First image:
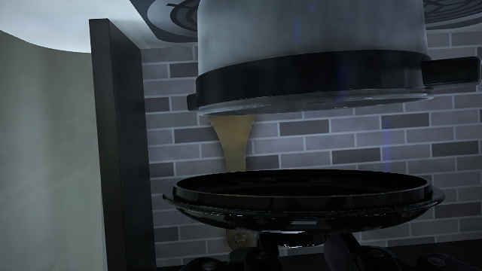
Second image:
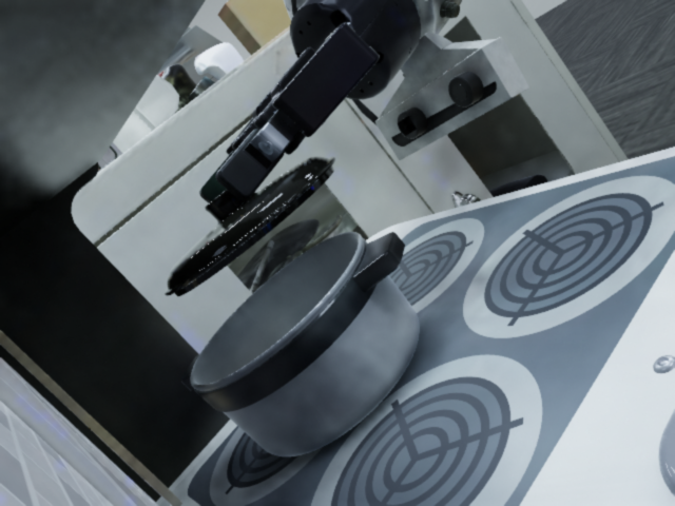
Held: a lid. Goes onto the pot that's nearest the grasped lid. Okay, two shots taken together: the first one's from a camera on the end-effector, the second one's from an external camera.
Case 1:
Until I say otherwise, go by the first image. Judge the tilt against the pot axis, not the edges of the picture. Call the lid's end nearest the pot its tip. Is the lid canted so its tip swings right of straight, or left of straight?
Right
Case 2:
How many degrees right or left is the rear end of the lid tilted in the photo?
2° left.
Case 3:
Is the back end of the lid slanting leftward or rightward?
It slants leftward.
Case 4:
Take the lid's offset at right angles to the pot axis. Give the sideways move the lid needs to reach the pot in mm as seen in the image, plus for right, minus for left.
+8.9 mm
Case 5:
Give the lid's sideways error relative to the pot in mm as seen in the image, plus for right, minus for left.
-8.9 mm
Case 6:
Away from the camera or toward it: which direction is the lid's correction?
Away from the camera.
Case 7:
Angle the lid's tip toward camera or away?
toward
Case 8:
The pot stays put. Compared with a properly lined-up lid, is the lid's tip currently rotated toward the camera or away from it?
The tip is rotated 4° away from the camera.
